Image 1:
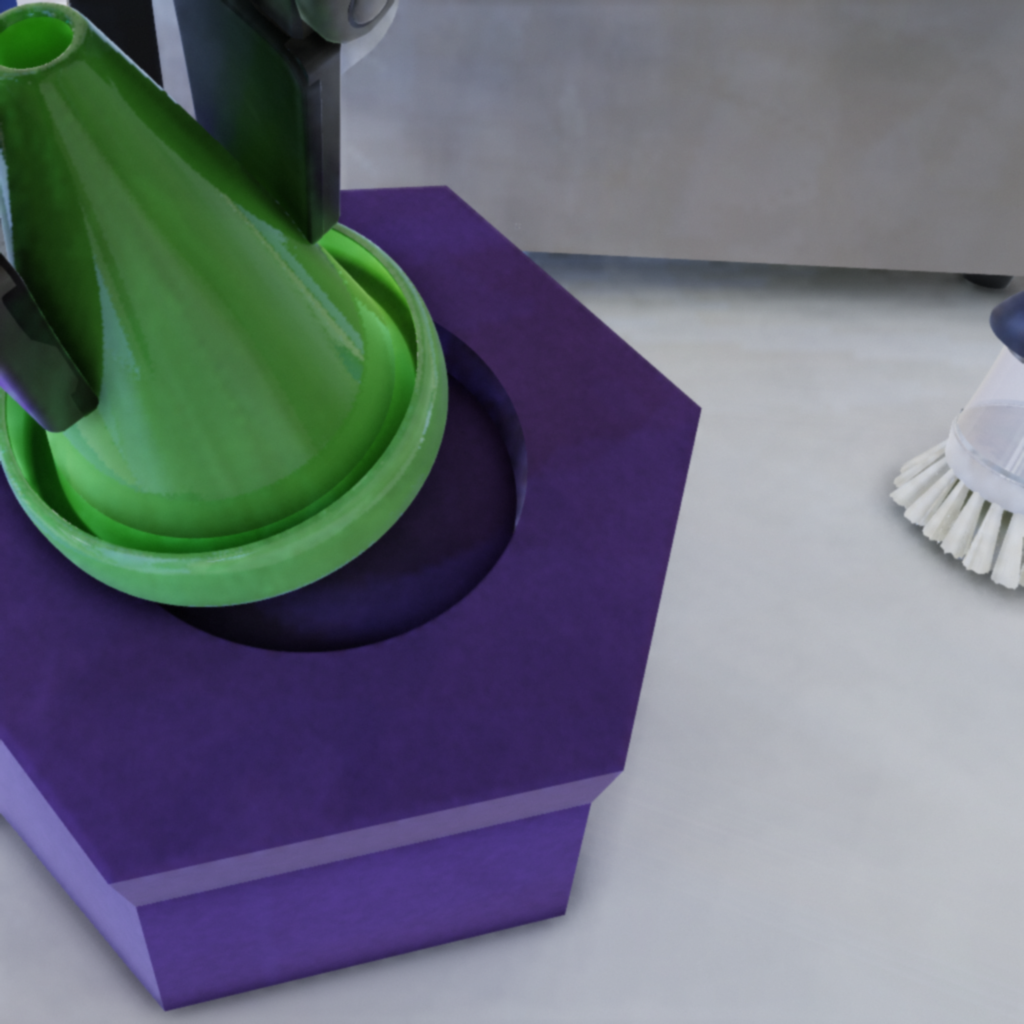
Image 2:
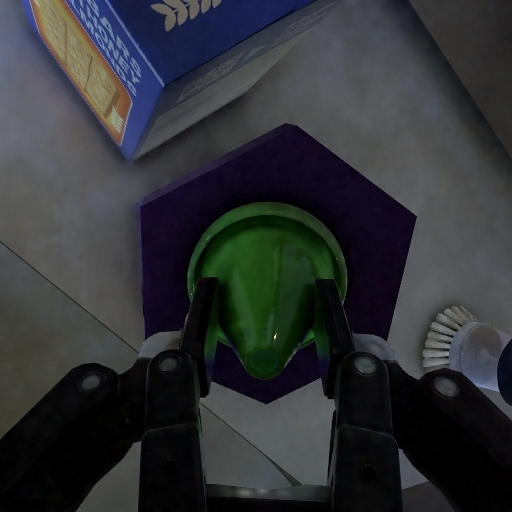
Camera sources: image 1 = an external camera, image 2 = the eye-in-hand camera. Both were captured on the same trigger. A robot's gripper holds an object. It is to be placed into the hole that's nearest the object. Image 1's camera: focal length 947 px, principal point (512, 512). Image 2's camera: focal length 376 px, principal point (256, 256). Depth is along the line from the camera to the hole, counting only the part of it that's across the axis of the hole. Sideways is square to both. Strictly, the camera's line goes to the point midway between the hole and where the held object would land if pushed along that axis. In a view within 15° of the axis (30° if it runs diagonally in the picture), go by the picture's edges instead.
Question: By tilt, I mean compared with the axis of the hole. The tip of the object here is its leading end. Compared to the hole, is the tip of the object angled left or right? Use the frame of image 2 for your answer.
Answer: Right.
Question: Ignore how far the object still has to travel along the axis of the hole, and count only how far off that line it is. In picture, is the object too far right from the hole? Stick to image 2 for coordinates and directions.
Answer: No
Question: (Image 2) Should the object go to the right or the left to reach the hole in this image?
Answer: The right
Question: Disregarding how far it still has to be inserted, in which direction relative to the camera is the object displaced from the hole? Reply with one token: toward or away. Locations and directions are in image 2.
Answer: toward
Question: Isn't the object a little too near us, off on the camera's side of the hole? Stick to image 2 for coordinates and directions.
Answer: Yes
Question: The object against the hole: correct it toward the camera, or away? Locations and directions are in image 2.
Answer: away
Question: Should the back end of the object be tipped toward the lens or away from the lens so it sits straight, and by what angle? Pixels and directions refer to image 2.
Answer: Away from the lens, 8.7°
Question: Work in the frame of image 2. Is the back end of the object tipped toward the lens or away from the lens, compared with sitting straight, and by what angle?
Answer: Toward the lens, 8.7°
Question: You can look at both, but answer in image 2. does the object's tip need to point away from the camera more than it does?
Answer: no
